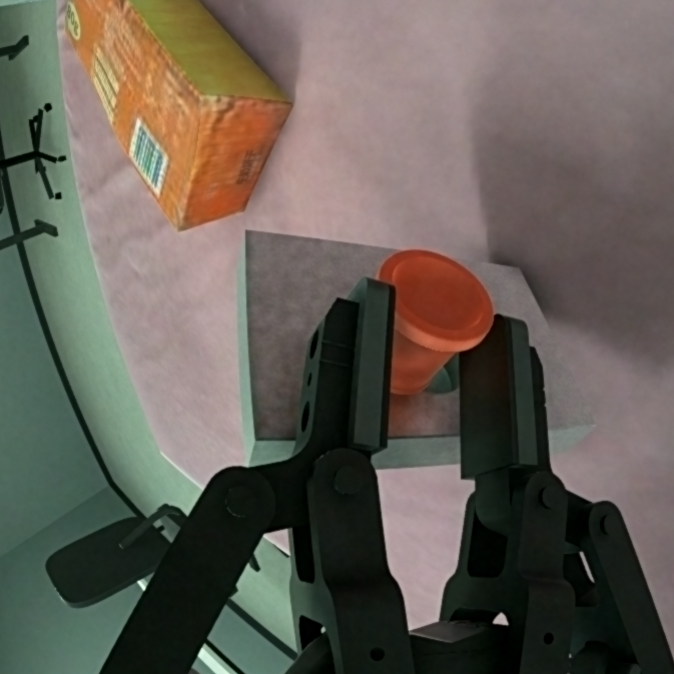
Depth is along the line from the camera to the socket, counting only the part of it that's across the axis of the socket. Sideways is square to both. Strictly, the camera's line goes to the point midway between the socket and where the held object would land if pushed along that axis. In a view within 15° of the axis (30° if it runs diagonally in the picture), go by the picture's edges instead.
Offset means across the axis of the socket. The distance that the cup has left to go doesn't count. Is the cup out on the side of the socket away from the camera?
No
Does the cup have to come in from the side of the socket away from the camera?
No
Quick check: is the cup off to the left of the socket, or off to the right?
It's off to the left.
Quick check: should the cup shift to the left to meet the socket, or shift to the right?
It should shift to the right.
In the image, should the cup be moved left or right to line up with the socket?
Right
